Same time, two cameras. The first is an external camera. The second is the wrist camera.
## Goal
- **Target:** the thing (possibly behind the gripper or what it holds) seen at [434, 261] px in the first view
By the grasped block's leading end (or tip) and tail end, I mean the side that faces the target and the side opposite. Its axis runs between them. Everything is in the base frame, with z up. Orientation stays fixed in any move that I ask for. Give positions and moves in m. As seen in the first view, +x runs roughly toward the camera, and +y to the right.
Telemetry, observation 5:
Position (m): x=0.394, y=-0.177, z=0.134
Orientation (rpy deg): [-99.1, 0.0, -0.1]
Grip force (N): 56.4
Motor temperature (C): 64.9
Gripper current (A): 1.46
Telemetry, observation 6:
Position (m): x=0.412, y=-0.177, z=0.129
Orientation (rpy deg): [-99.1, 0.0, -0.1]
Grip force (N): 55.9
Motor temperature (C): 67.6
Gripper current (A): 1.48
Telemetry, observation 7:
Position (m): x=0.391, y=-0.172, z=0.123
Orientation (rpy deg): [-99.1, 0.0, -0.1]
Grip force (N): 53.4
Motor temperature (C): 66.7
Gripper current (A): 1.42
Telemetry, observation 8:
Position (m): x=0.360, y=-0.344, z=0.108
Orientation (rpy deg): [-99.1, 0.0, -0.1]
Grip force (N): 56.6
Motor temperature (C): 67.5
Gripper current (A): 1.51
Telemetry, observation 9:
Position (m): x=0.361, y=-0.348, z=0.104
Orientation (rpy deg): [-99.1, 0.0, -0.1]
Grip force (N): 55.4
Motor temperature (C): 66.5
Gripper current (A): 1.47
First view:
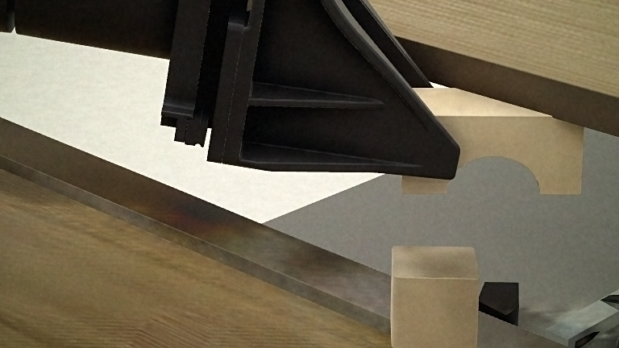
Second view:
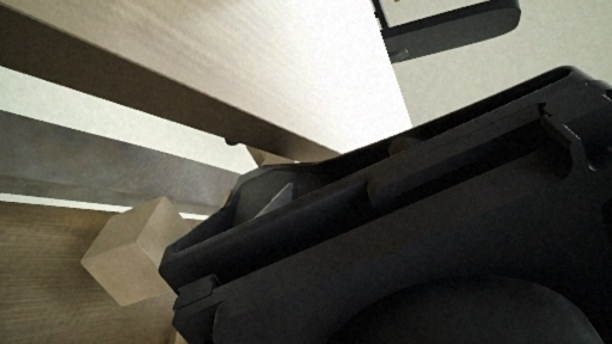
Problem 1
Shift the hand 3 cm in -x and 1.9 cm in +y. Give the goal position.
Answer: x=0.331, y=-0.329, z=0.104
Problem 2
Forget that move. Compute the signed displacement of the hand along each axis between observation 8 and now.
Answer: x=0.001, y=-0.004, z=-0.004
